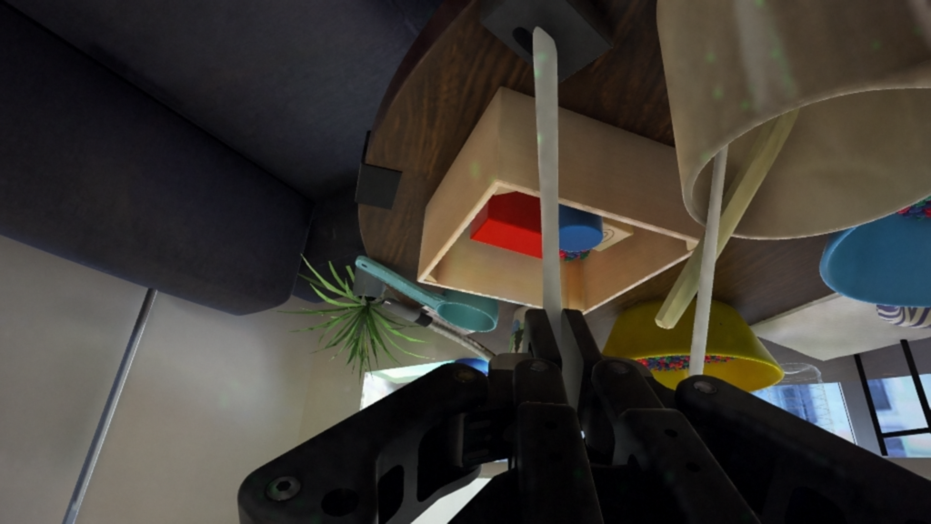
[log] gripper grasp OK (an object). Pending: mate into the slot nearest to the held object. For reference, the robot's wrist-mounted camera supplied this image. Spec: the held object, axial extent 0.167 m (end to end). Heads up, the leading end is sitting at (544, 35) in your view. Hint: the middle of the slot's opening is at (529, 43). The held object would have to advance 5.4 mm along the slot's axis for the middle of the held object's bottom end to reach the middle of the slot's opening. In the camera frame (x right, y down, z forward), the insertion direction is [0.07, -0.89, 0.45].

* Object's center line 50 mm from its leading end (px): (547, 132)
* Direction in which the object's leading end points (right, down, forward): [0.04, -0.92, 0.39]
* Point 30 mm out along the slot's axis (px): (528, 93)
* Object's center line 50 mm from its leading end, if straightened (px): (545, 126)
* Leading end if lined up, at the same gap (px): (529, 51)
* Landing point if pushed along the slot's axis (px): (544, 26)
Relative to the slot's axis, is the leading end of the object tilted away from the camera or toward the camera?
Toward
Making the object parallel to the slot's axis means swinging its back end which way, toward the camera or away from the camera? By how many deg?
Toward, 4°
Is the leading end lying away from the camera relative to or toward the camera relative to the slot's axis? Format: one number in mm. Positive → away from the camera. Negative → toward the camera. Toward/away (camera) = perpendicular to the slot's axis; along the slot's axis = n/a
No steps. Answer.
-8.1
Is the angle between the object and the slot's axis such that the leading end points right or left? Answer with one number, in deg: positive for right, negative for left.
-1
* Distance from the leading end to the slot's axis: 10.5 mm
